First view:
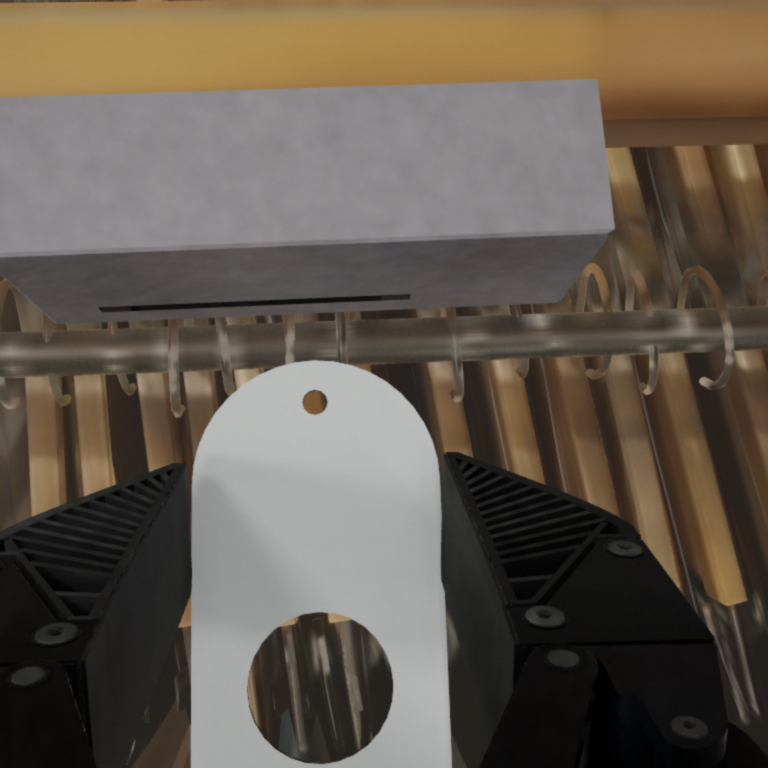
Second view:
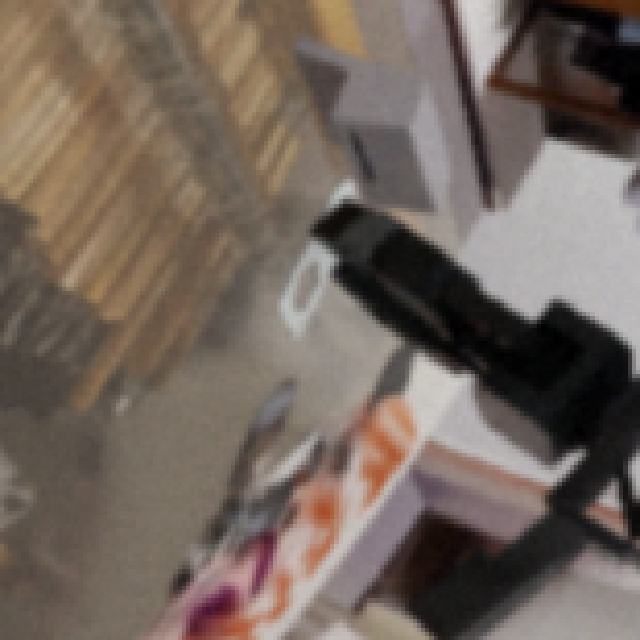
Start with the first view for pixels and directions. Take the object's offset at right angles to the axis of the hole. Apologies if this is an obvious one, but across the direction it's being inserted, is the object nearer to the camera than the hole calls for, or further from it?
further
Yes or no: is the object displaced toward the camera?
No
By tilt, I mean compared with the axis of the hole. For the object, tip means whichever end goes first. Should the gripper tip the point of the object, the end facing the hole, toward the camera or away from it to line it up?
Away from it
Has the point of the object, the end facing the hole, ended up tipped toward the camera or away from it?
Toward the camera
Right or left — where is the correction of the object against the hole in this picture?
Left
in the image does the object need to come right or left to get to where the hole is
left
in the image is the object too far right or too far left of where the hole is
too far right
